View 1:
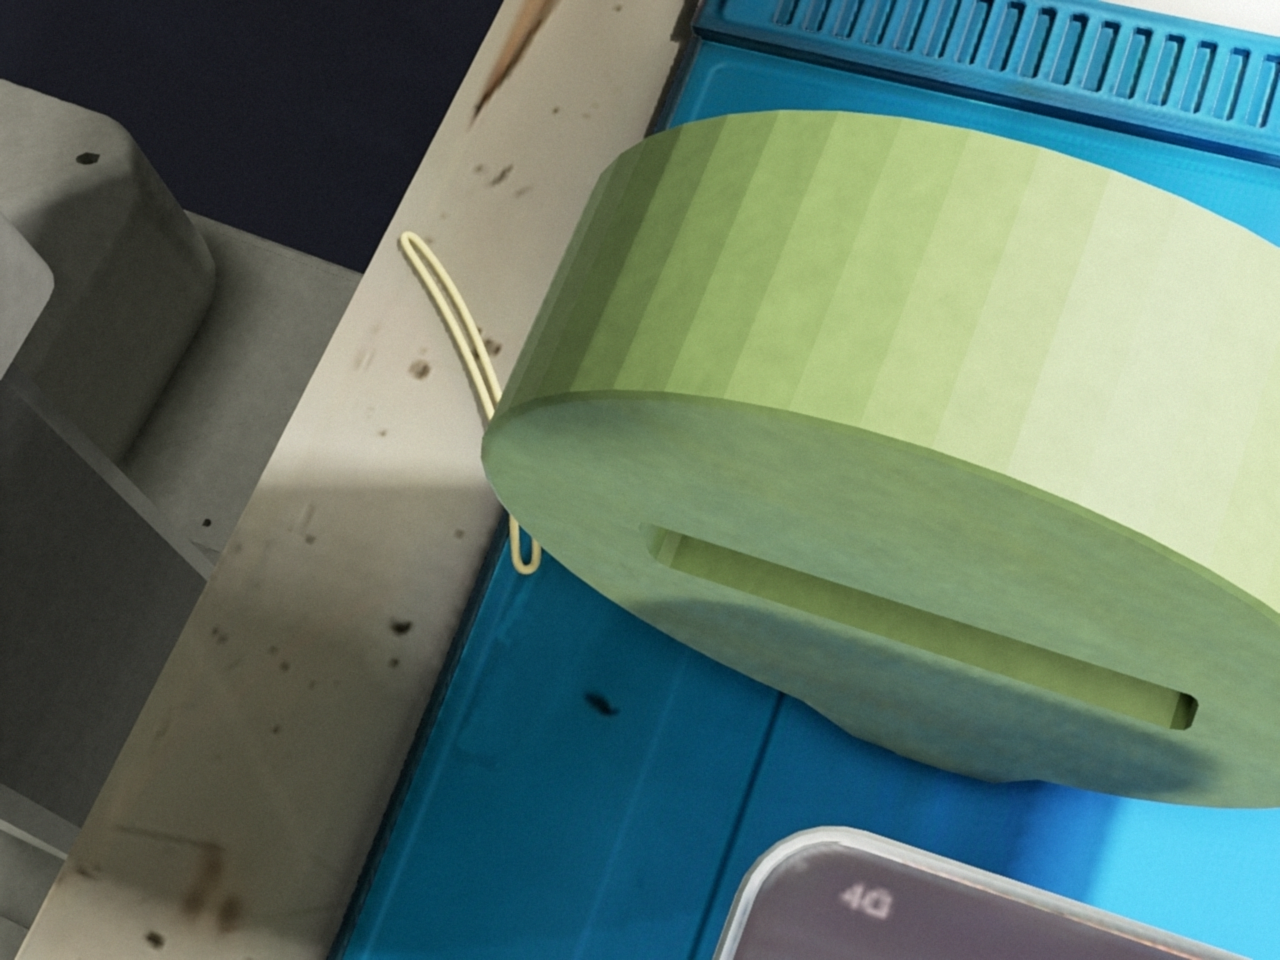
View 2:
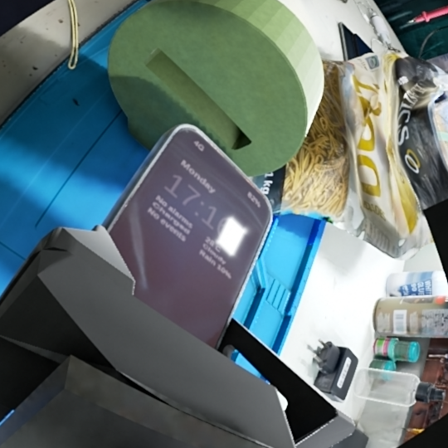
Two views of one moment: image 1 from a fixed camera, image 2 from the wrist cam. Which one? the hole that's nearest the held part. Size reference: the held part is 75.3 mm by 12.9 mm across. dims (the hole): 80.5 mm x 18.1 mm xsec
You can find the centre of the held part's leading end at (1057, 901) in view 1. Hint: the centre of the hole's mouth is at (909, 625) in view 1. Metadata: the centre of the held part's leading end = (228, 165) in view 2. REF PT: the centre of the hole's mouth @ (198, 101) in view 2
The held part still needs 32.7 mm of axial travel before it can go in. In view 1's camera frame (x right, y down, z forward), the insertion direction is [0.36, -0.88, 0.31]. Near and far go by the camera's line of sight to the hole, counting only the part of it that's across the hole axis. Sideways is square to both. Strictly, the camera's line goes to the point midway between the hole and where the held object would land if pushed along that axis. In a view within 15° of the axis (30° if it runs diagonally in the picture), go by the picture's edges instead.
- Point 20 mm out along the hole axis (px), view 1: (862, 757)
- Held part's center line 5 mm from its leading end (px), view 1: (1046, 939)
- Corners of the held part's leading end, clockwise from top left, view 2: (180, 131), (194, 122), (271, 200), (256, 204)

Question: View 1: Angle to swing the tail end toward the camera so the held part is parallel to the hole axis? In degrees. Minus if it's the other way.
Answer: -1
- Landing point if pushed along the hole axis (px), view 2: (249, 128)

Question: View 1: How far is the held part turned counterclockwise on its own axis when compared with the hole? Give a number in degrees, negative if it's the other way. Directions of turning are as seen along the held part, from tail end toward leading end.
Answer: 0

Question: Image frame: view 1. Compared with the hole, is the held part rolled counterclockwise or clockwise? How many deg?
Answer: 0 deg

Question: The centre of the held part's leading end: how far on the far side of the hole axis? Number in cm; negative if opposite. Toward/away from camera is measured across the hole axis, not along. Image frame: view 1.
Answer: -1.7
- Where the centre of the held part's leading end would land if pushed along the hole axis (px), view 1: (1133, 663)
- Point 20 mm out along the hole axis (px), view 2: (183, 121)
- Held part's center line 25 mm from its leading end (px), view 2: (209, 200)
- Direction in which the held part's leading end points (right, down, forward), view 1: [0.35, -0.88, 0.33]
